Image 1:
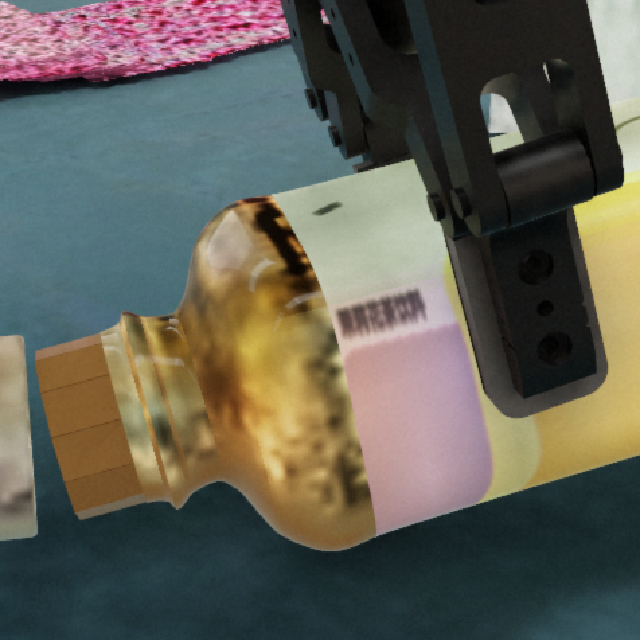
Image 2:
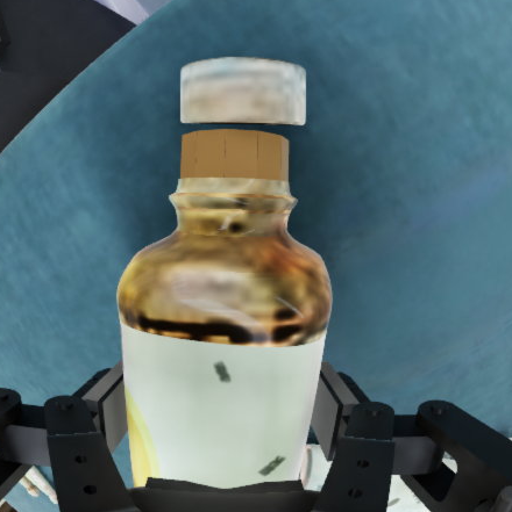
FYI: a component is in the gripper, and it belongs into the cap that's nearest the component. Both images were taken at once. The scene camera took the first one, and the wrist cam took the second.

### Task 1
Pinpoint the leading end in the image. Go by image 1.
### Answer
(57, 435)
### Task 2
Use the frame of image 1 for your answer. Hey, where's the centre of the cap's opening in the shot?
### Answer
(30, 435)
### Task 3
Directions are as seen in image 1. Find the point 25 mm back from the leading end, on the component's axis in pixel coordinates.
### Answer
(177, 401)
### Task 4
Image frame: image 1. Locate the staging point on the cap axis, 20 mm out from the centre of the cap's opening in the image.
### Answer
(129, 427)
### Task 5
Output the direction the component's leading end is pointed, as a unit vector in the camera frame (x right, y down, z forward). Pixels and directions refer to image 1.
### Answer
[-0.96, 0.27, -0.08]
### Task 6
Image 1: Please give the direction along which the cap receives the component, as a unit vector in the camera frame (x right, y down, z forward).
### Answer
[-0.99, 0.07, -0.15]
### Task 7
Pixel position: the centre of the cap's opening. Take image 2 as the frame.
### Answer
(242, 123)
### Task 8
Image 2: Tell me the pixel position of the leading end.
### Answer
(234, 139)
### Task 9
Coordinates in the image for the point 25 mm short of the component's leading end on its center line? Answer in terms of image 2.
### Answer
(232, 216)
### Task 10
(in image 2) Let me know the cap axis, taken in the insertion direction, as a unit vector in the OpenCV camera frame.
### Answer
[0.01, -0.98, -0.17]
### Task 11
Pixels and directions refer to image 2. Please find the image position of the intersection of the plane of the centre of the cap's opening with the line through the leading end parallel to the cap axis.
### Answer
(235, 123)
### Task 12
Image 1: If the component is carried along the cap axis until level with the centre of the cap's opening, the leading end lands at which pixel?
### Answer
(30, 437)
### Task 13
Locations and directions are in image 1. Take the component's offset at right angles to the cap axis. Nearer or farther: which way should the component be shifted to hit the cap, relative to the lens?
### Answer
Farther
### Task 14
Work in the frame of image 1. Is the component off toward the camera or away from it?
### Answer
toward
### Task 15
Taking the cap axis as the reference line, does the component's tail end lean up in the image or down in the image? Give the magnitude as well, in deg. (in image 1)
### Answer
11 degrees up
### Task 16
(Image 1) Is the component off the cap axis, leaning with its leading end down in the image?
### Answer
yes
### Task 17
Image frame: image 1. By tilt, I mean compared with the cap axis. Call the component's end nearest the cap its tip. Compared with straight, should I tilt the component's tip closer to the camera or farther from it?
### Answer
Closer to the camera.
